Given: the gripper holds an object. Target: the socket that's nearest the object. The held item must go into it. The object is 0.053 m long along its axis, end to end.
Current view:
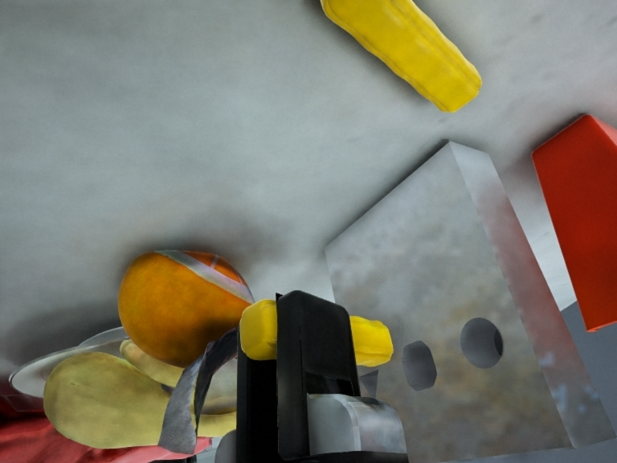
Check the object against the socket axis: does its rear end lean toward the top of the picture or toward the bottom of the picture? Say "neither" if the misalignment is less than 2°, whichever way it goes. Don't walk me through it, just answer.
up
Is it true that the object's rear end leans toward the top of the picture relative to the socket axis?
yes
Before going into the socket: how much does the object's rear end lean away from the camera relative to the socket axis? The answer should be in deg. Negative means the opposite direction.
-15
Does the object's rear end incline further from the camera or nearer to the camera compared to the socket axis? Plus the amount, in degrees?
nearer, 15°
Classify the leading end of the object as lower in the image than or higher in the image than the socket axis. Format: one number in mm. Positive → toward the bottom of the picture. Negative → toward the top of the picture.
-7.4
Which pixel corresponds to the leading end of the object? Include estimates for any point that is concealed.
[378, 344]
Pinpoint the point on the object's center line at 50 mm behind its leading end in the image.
[261, 328]
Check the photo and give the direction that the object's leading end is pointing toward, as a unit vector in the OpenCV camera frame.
[0.69, 0.26, 0.68]
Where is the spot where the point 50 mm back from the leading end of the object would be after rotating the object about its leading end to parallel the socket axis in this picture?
[234, 348]
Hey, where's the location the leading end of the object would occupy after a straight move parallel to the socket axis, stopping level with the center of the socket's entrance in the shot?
[417, 343]
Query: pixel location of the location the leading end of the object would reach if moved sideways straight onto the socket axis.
[379, 368]
